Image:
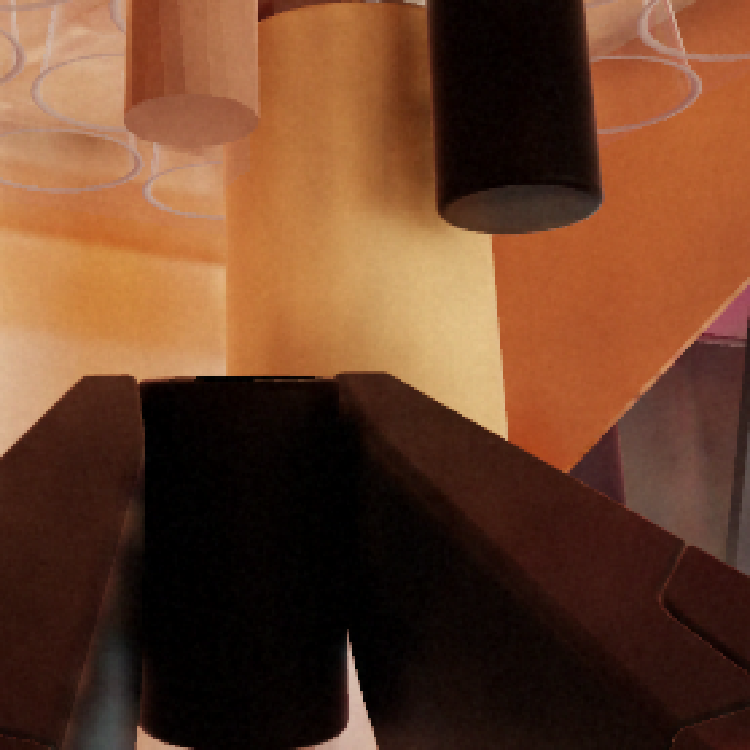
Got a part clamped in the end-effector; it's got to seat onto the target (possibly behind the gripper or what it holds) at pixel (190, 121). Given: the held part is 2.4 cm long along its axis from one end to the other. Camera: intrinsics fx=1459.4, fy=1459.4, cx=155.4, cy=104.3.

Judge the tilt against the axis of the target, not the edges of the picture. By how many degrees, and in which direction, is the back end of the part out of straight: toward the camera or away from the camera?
15°, away from the camera
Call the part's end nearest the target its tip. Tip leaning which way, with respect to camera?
Toward the camera.
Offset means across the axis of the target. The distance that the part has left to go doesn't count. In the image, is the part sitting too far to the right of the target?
Yes
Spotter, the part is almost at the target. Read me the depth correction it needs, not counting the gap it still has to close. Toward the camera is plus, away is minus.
-4.4 mm
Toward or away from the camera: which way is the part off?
Toward the camera
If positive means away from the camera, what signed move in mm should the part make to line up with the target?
+4.4 mm
